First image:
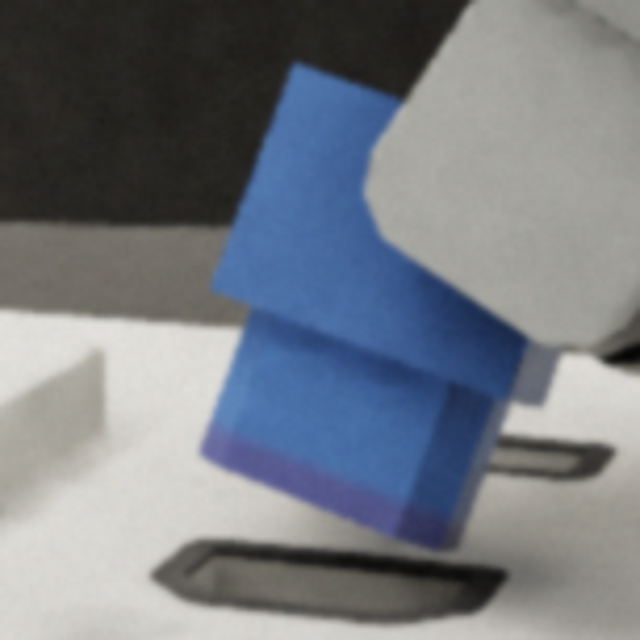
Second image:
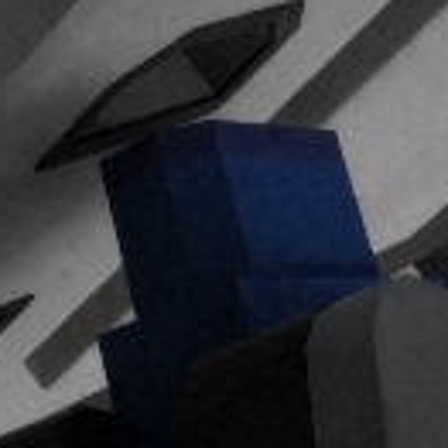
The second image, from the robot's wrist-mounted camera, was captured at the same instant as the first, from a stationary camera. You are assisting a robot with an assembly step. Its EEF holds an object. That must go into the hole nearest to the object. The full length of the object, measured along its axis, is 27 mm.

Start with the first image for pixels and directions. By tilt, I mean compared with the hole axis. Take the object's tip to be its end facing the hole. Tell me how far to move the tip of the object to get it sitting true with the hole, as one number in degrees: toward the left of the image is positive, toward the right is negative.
-20°
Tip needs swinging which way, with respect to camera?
Away from the camera.
